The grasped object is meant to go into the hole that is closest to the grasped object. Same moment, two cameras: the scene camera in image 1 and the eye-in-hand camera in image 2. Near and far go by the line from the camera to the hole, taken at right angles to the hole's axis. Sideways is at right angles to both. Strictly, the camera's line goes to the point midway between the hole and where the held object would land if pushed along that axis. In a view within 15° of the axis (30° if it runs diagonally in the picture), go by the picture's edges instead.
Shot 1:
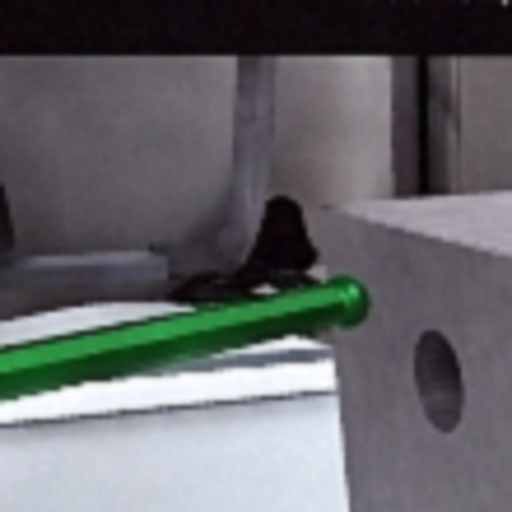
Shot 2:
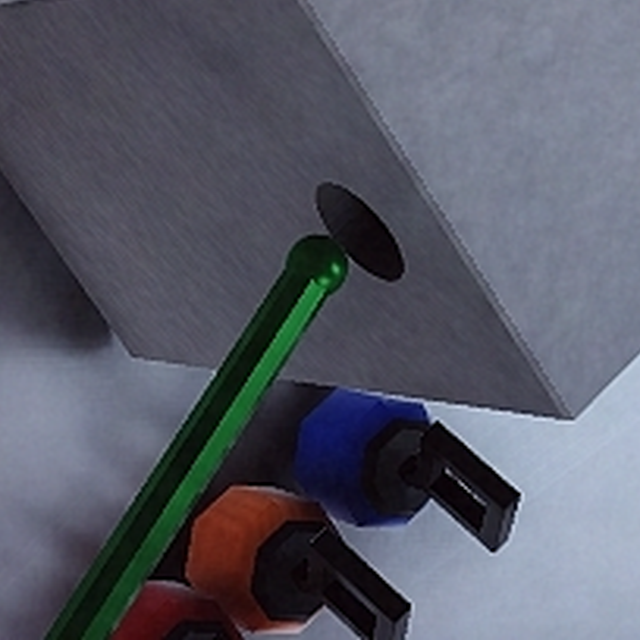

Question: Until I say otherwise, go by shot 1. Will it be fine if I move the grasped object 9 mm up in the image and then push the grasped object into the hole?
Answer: No. That move goes the wrong way. Swing the grasped object's tail end 5° up in the image and 16° farther from the camera, pivoting on its leading end. Move the grasped object 9 mm down in the image. Then slide it straight in.
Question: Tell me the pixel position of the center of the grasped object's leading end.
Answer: (363, 298)
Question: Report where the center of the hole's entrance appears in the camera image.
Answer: (438, 381)
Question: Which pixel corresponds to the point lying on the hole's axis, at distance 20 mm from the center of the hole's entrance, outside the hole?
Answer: (263, 408)
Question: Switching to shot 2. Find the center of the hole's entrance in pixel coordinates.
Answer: (359, 232)
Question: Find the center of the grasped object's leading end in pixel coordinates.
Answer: (333, 239)
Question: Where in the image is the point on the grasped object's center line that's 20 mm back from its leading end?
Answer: (203, 443)
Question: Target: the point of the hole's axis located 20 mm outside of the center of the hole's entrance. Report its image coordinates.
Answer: (194, 376)
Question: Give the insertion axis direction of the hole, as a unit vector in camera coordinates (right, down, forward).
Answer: [0.66, -0.56, 0.50]
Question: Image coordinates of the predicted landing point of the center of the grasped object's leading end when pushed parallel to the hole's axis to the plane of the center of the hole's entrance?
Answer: (384, 195)
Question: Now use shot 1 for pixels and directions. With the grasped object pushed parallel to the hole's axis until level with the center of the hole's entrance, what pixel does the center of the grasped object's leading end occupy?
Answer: (415, 292)
